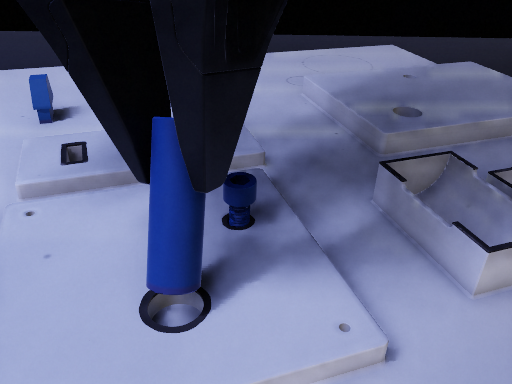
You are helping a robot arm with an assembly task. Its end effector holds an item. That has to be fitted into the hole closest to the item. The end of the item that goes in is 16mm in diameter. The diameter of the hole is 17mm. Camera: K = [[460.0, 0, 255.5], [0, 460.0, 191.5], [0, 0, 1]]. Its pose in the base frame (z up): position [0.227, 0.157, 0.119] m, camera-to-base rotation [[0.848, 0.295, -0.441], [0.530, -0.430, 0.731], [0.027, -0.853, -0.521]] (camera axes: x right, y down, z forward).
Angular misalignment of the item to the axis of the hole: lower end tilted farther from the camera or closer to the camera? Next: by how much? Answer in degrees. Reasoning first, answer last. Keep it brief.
If it were straight, the item would be seen about 47° from end-on
It's seen about 70° from end-on
Its rear end leans 70 - 47 = 23° farther from the camera, so its lower end points closer to the camera
=> 23 deg closer
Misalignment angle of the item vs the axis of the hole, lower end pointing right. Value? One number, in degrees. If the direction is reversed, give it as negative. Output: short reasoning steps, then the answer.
Lower end at (173, 286)
30 mm back along its center line: (177, 186)
If it were straight, that would be at (166, 201)
The difference has a component of 13.7 px right
At about 3.68 px/mm, that's 13.7 / 3.68 = 3.7 mm
Its rear end leans asin(3.7 / 30) = 7° that way, so its lower end points left
=> -7
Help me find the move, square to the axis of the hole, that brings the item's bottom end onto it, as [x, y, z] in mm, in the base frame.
[0.0, 0.2, 0.0]
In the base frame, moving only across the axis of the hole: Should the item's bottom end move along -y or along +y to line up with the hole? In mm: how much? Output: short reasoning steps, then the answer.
Move right ≈ 0.1 mm, along [0.72, 0.70, 0.00]
Move farther from the camera ≈ 0.2 mm, along [-0.70, 0.72, 0.00]
y: 0.1 × 0.7 + 0.2 × 0.72 = 0.2 mm
=> 0.2 mm +y
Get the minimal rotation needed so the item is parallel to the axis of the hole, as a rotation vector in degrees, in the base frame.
[21, 11, 0]
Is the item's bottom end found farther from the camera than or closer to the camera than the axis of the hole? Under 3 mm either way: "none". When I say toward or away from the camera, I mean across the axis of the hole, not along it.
none
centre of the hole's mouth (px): (175, 305)
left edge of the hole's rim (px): (147, 309)
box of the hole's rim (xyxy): [147, 286, 203, 326]
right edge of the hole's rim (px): (203, 301)
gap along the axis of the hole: 8.0 mm
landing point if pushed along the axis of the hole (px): (175, 305)
